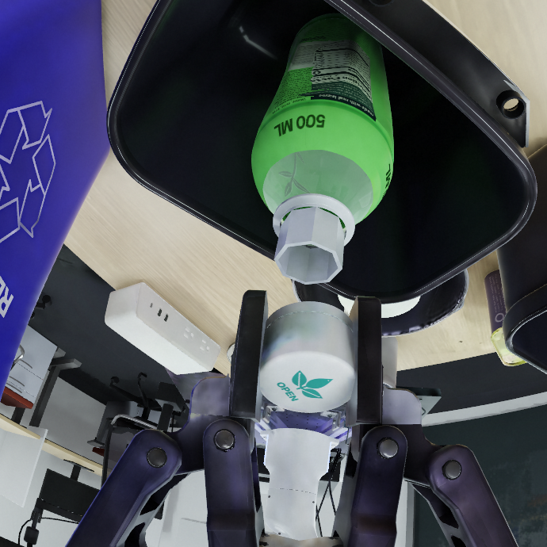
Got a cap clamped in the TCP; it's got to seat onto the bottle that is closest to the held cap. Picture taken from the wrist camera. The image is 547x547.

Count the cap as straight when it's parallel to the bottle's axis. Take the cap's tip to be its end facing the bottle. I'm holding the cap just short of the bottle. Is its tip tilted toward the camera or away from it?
Away from the camera.

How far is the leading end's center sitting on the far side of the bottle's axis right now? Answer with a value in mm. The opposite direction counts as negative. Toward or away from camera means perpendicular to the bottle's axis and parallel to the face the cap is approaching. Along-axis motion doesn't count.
+2.5

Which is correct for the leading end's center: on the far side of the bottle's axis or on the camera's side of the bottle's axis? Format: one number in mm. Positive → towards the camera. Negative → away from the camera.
-2.5

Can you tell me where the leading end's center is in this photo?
[309, 334]

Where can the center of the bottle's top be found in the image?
[308, 264]

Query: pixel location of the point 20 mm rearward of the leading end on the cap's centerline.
[307, 384]

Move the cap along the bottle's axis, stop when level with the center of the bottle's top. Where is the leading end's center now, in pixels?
[316, 269]
